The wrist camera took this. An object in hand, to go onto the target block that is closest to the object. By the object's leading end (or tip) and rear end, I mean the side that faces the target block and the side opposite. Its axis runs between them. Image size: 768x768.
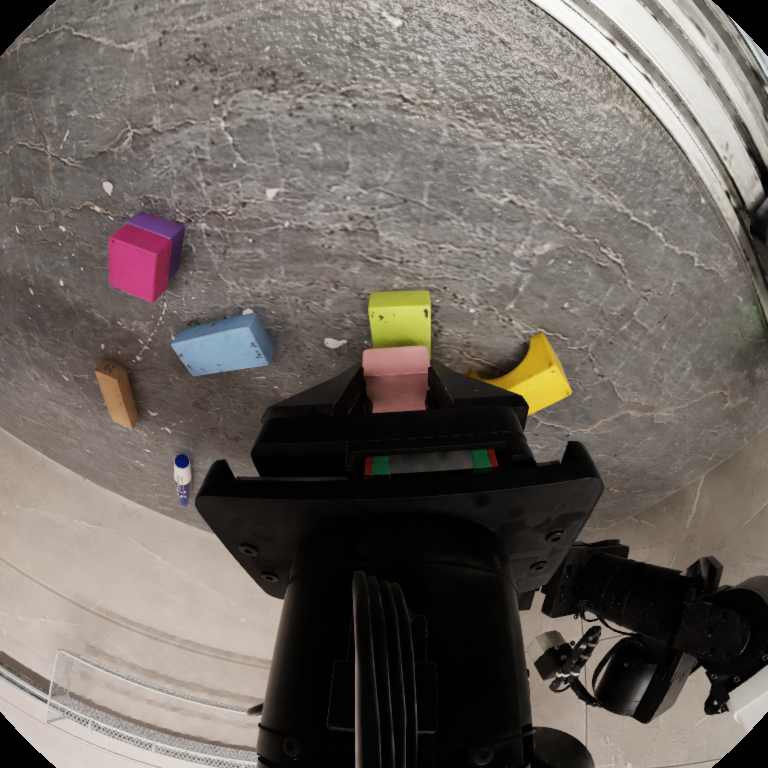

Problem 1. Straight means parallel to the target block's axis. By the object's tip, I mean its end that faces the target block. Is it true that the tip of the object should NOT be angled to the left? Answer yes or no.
yes

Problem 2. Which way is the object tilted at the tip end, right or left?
Left

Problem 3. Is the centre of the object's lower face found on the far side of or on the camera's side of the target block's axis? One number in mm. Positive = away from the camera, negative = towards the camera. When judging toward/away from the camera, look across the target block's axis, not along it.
9

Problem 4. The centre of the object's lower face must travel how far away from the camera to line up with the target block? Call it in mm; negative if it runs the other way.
-9

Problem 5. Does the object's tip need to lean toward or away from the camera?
It needs to lean away from the camera.

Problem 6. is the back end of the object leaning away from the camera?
yes
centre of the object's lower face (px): (398, 381)
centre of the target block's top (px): (402, 355)
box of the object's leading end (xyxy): [362, 343, 428, 409]
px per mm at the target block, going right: 1.9
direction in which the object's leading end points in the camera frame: [-0.02, -0.86, 0.52]
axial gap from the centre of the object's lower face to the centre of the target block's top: 11 mm
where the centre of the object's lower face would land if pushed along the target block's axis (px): (399, 367)
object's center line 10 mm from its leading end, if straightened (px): (398, 395)
